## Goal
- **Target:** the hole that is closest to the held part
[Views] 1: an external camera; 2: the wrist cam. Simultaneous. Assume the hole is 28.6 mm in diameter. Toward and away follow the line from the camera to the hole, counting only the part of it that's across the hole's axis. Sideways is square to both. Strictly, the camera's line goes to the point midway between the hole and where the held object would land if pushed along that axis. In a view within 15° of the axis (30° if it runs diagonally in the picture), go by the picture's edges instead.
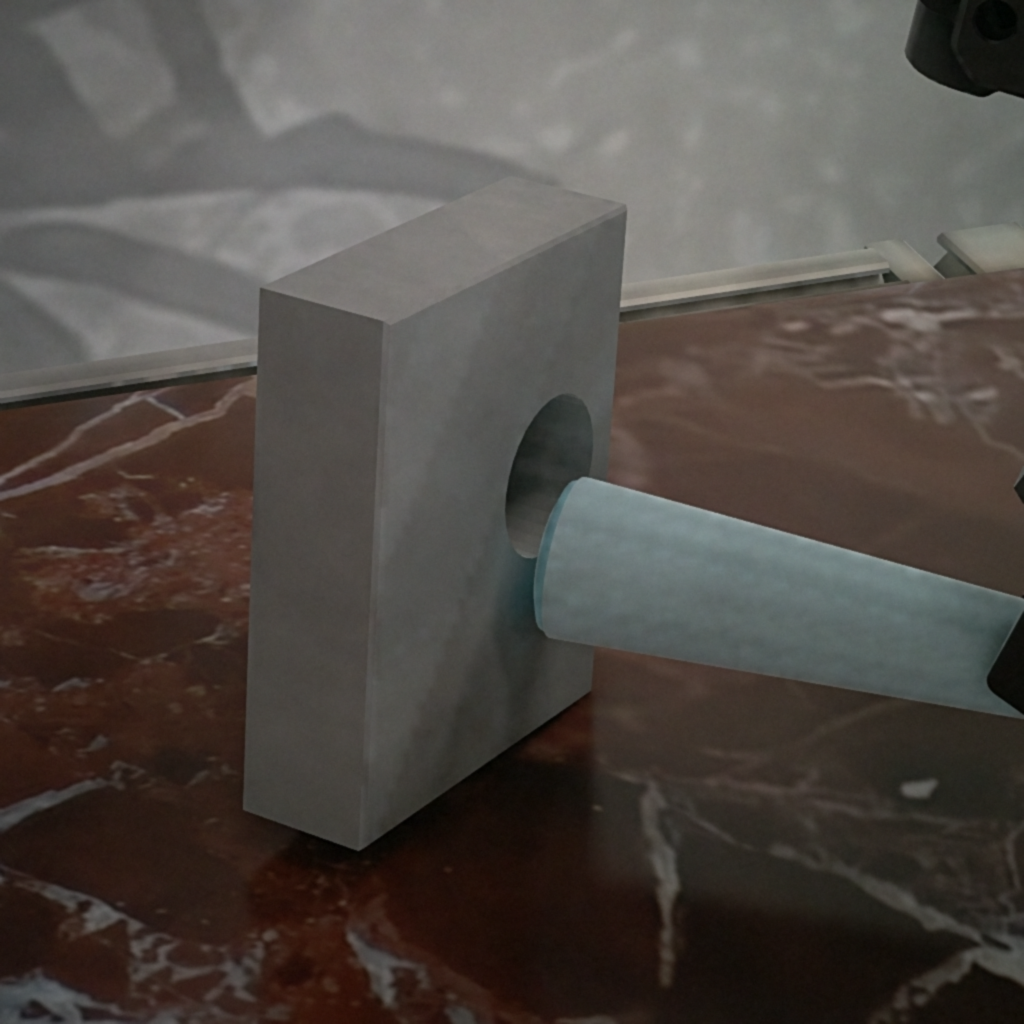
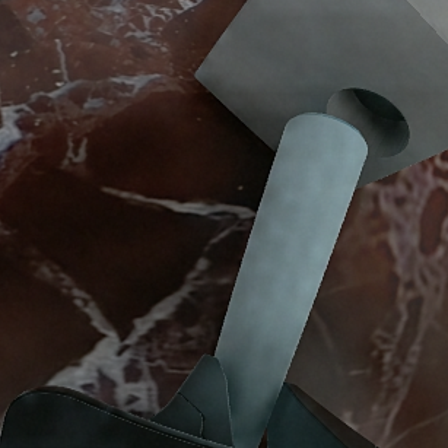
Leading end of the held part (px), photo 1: (550, 553)
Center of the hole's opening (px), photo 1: (549, 475)
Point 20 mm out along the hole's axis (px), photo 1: (653, 505)
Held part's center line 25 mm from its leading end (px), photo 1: (693, 585)
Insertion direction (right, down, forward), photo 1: [-0.85, -0.25, 0.46]
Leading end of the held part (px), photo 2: (328, 133)
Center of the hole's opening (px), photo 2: (366, 124)
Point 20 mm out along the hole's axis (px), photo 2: (340, 169)
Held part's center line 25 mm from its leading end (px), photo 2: (305, 201)
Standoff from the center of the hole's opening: 4 mm
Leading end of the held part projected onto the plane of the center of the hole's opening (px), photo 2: (334, 124)
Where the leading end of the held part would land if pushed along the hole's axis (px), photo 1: (528, 546)
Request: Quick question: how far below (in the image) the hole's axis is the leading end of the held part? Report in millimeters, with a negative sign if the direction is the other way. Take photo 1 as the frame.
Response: 12
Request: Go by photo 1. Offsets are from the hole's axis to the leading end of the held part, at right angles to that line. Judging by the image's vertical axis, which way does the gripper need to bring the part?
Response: Up
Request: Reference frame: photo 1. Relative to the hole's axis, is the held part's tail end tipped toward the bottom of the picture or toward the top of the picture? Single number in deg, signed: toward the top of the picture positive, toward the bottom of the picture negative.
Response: 4
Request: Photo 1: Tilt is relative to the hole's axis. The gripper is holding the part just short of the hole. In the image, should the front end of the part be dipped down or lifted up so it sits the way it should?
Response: up
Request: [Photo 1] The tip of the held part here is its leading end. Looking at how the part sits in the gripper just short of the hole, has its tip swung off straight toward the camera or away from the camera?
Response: Its tip has swung 14° toward the camera.
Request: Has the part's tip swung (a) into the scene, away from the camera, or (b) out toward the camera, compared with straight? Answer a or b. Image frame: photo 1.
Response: b
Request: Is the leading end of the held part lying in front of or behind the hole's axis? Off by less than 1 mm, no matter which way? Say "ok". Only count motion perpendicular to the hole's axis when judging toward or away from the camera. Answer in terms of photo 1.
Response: ok
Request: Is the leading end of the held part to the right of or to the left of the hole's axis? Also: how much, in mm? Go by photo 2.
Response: 9 mm left
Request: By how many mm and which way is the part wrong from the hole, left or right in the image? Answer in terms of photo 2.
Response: 9 mm left
